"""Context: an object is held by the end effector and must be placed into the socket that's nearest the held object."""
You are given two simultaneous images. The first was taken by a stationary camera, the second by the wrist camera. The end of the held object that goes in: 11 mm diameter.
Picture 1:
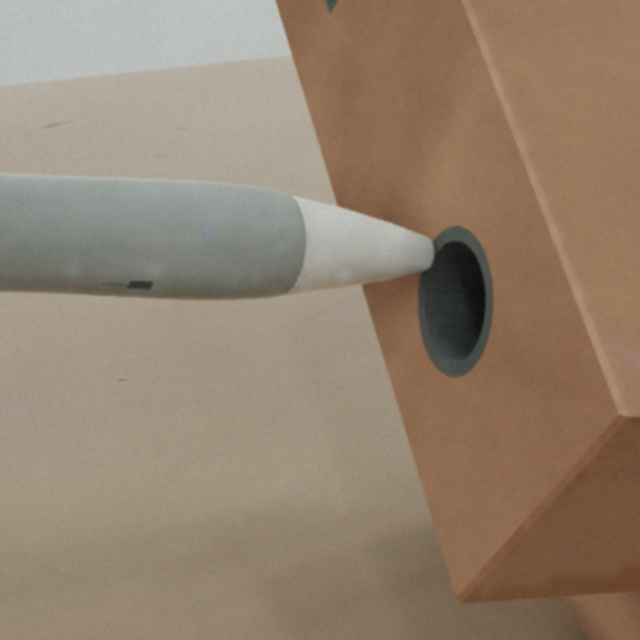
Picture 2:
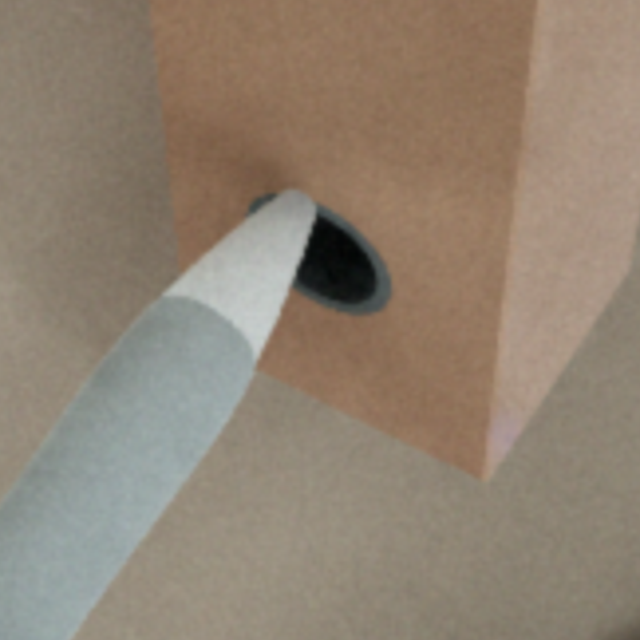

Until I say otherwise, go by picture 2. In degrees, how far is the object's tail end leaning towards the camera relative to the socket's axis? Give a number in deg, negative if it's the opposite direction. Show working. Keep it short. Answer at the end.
Leading end at [300, 201]
30 mm back along its center line: [108, 469]
If it were straight, that would be at [99, 464]
The difference has a component of 1.6 px closer to the camera
At about 4.77 px/mm, that's 1.6 / 4.77 = 0.3 mm
Its tail end leans asin(0.3 / 30) = 1° that way, so its leading end points farther from the camera
=> +1

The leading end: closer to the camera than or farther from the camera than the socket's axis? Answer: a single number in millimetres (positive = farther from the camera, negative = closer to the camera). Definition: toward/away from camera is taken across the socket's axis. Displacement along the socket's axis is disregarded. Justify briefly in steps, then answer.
Picture 2: leading end at [300, 201], socket at [318, 255]
Picture 1: leading end at [426, 253], socket at [454, 301]
Let g be the gap along the axis, d the offset away from picture 2's camera, and s the offset to the right in picture 2
s ≈ -4.0 mm
In picture 2 it looks -2.7 mm out along the axis: 0.86 g + 0.51 d + 0.01 s = -2.7
In picture 1 it looks -4.7 mm across the axis (down is positive): 0.97 d - 0.23 s = -4.7
Solving: g = 0.3 mm, d = -5.8 mm
=> -5.8

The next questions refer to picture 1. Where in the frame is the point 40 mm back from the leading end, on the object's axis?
[30, 232]

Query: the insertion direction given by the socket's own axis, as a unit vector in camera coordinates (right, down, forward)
[0.89, 0.04, 0.46]

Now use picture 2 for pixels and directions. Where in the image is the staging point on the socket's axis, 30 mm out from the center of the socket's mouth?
[124, 513]

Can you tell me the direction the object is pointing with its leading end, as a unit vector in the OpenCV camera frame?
[0.56, -0.74, 0.37]

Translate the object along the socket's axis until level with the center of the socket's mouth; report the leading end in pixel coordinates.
[301, 199]

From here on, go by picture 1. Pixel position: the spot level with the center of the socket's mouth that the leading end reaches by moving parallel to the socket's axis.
[429, 253]

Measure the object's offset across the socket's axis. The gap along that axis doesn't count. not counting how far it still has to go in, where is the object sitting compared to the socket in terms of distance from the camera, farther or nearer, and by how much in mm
farther, 5.2 mm
